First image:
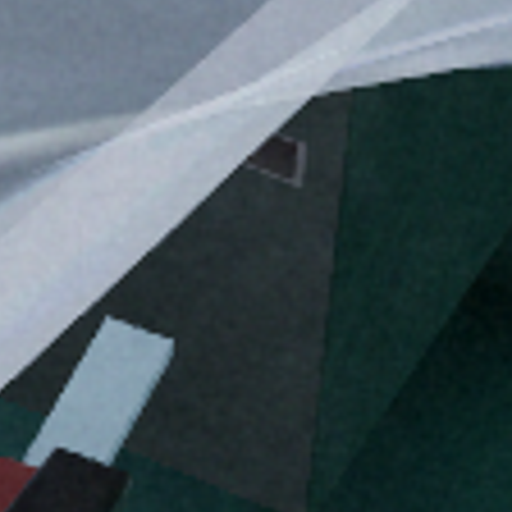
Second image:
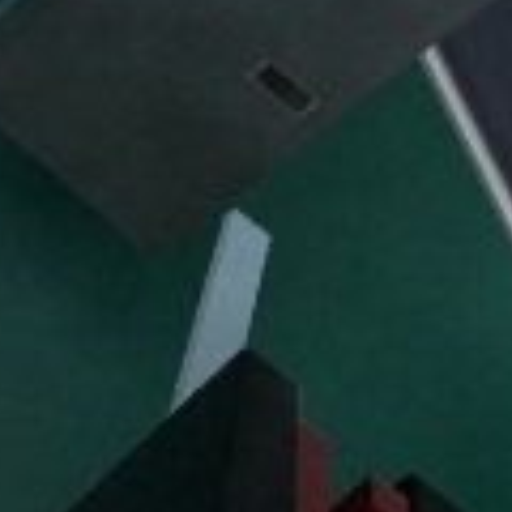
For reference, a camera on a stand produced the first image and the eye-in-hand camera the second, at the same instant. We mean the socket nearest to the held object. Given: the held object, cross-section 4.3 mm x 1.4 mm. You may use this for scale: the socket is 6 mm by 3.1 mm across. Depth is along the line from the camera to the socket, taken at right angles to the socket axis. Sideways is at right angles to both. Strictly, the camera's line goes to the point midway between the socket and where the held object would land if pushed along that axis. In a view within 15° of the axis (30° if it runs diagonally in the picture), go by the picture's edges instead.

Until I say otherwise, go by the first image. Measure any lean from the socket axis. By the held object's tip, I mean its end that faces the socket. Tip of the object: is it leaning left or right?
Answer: Left.
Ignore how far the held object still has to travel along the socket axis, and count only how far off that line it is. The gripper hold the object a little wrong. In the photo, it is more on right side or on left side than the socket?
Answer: Right side
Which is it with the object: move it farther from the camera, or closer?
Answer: Move it farther from the camera, 1.1 mm.
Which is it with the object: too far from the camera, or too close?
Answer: Too close to the camera, 1.1 mm.
